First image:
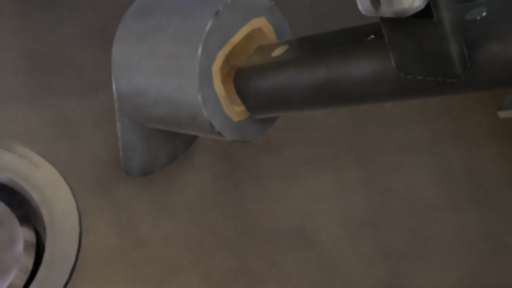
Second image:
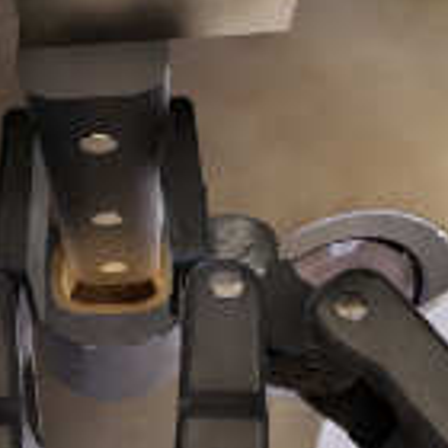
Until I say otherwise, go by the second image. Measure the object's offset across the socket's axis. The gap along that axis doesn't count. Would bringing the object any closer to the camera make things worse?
No

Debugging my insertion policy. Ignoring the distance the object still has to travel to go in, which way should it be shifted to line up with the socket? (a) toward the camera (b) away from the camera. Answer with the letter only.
a

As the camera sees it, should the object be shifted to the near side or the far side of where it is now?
the near side

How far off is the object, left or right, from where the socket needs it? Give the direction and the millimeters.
2 mm right

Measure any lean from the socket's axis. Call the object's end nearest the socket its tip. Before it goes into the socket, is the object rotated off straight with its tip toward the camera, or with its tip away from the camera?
It's rotated with its tip away from the camera.
